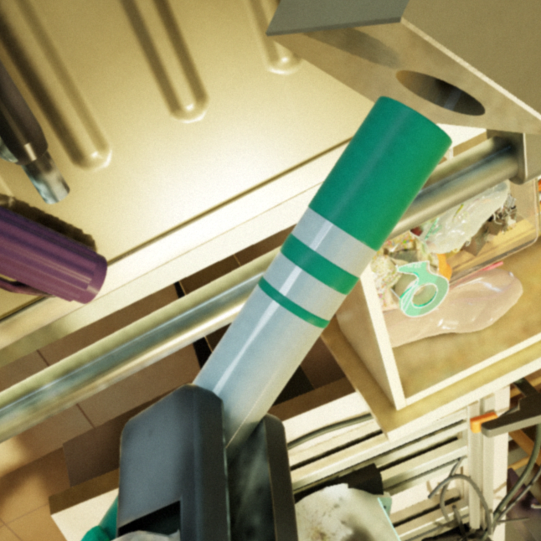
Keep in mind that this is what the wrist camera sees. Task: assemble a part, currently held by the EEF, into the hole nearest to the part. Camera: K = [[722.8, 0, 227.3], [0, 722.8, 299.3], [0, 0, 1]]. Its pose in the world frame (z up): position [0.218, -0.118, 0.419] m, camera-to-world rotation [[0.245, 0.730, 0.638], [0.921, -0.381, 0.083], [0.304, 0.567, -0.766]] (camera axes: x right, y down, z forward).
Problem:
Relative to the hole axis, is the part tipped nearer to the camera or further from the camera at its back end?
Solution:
further
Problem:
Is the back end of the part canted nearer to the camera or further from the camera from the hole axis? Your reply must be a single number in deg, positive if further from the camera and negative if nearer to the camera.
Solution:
3
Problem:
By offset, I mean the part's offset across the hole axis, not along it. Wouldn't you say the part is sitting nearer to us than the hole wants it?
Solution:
Yes
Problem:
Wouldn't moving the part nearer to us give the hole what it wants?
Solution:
No
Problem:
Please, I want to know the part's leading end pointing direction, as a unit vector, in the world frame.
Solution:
[-0.59, 0.79, -0.16]
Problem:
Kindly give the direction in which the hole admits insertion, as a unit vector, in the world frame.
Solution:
[-0.62, 0.73, -0.28]
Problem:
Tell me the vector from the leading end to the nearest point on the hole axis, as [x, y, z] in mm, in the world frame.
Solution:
[7.0, 3.5, -6.3]
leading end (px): [416, 119]
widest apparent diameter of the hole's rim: 97 px
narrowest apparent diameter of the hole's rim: 25 px
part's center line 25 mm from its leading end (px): [332, 244]
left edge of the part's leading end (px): [379, 96]
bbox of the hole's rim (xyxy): [395, 70, 484, 115]
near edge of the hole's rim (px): [445, 81]
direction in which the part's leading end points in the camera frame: [0.54, -0.82, -0.19]
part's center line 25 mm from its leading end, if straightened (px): [348, 253]
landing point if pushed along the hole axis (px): [438, 75]
